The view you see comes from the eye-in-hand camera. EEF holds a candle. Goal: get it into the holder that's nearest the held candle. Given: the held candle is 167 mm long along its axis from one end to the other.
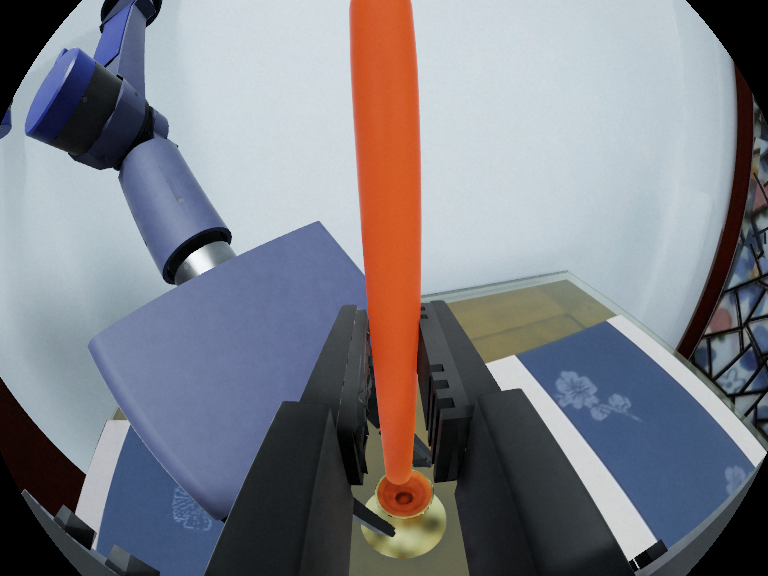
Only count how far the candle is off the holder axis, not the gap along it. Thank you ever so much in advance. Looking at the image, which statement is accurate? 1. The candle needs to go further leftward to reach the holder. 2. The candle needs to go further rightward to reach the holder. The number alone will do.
2
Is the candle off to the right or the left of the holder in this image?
The left
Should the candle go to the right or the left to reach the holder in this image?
The right
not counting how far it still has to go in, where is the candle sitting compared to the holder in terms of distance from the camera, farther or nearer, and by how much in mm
nearer, 7 mm
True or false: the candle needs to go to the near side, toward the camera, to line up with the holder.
False
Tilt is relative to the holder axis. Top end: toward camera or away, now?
toward
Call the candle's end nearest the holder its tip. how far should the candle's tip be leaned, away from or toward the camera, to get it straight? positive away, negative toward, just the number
-3.7°
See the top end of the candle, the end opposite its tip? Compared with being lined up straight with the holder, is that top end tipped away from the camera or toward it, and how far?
Toward the camera, 3.7 degrees.
